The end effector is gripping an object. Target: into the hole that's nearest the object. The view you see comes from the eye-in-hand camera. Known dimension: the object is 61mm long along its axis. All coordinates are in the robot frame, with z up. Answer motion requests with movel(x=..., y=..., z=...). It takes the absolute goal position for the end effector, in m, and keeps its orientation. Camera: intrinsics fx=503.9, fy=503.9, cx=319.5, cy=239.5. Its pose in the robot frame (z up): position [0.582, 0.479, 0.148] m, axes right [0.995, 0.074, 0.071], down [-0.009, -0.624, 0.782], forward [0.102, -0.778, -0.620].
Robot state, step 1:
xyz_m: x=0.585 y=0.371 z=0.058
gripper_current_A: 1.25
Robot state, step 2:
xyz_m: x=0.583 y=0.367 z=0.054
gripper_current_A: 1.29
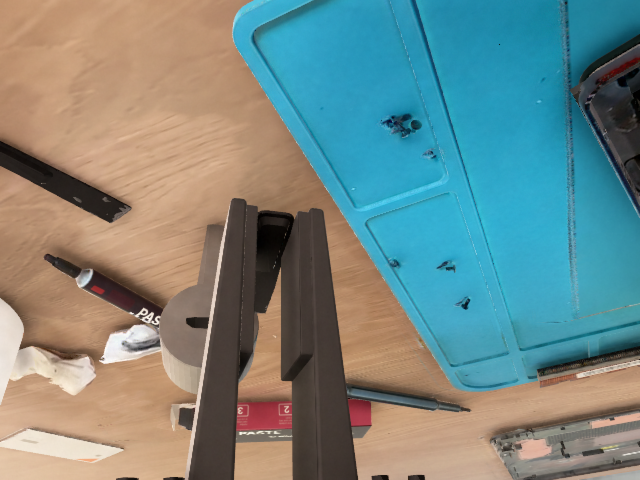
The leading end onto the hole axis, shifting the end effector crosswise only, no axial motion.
movel(x=0.571, y=0.368, z=0.051)
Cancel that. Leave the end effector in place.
movel(x=0.583, y=0.367, z=0.054)
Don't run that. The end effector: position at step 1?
x=0.585 y=0.371 z=0.058
